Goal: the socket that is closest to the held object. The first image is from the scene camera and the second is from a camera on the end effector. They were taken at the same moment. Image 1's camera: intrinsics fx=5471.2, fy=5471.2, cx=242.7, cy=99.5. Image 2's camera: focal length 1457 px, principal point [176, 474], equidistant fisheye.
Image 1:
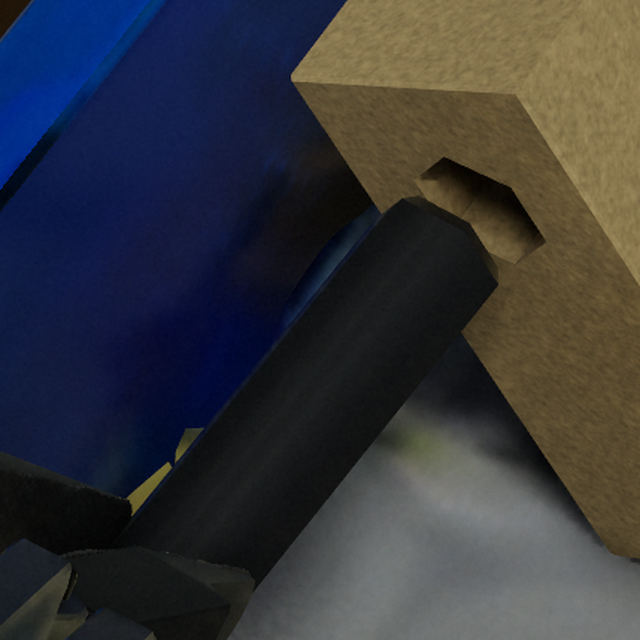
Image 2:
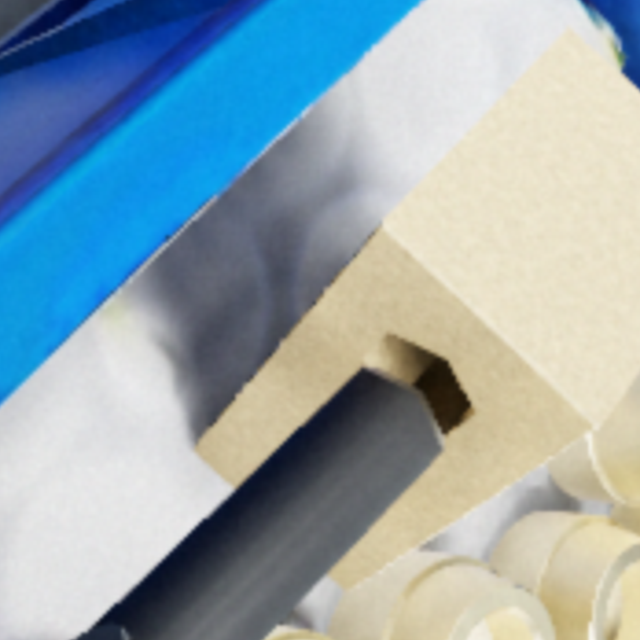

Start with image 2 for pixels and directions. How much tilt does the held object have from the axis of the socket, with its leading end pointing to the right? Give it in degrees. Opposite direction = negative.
4
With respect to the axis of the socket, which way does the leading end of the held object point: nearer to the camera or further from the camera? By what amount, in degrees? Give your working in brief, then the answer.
If it were straight, the held object would be seen about 58° from end-on
It's seen about 57° from end-on
Its tail end leans 58 - 57 = 1° nearer to the camera, so its leading end points further from the camera
=> Further, 1°
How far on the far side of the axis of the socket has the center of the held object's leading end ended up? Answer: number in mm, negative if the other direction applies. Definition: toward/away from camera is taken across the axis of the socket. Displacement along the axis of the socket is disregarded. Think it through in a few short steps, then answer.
Image 2: leading end at [398, 411], socket at [418, 385]
Image 1: leading end at [446, 239], socket at [479, 211]
Let g be the gap along the axis, d the offset away from image 2's camera, and s the offset to the right in image 2
s ≈ 0.2 mm
In image 2 it looks 4.2 mm out along the axis: 0.84 g + 0.55 d = 4.2
In image 1 it looks -1.2 mm across the axis (right is positive): 0.83 d + 0.56 s = -1.2
Solving: g = 6.0 mm, d = -1.6 mm
=> -1.6
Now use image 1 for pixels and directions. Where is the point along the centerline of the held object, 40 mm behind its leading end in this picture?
[242, 492]
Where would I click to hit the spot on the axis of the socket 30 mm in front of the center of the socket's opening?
[342, 401]
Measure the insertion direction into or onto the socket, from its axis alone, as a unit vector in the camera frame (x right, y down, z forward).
[0.53, -0.70, 0.47]
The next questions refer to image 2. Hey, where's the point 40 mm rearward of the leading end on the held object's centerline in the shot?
[193, 617]
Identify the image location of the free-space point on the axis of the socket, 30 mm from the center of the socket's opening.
[284, 542]
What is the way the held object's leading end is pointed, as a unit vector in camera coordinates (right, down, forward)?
[0.66, -0.62, 0.42]
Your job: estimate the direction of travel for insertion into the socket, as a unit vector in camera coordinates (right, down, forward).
[0.62, -0.67, 0.41]
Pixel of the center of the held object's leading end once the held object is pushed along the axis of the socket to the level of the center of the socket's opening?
[424, 381]
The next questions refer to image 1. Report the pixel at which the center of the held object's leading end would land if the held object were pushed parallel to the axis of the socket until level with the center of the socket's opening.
[474, 201]
